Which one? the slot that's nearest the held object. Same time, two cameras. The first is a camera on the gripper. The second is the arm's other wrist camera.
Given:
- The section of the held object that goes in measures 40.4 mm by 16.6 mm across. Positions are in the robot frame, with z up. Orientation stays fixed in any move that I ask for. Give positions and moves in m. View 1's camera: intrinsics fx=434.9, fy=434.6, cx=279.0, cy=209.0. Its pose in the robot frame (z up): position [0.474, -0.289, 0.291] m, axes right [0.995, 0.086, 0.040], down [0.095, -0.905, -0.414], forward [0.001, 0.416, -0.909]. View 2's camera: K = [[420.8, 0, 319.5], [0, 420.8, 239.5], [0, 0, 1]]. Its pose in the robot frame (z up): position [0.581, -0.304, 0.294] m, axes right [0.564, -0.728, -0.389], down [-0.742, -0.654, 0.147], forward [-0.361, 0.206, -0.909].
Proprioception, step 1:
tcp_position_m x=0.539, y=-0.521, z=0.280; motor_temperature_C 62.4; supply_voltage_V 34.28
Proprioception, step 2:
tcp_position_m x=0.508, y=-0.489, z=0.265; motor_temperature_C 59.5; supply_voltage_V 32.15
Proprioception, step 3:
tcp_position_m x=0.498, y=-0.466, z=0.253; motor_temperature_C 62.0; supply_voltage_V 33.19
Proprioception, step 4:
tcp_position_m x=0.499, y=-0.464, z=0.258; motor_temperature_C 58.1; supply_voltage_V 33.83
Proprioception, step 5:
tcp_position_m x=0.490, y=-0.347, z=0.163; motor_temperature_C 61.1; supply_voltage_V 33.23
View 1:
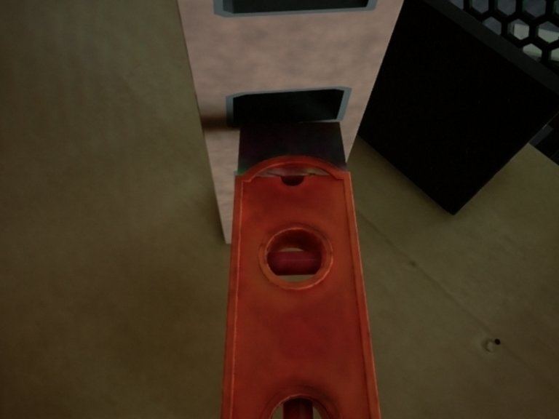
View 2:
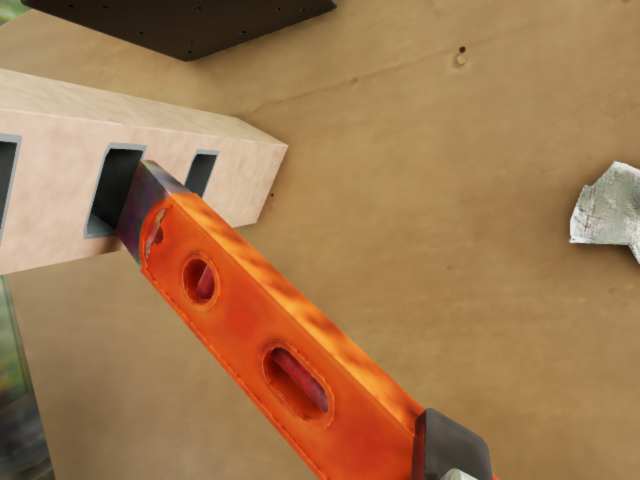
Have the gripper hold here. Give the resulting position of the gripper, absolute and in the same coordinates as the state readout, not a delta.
x=0.490, y=-0.347, z=0.163

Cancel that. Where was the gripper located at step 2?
x=0.508, y=-0.489, z=0.265

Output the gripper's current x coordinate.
0.490

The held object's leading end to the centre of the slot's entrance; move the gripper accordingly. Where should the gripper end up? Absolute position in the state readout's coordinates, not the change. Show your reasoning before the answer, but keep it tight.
Now at x=0.490, y=-0.347, z=0.163
Move by x=-0.002, y=0.005, z=0.006
x: 0.490 - 0.002 = 0.488
y: -0.347 + 0.005 = -0.342
z: 0.163 + 0.006 = 0.169
=> x=0.488, y=-0.342, z=0.169
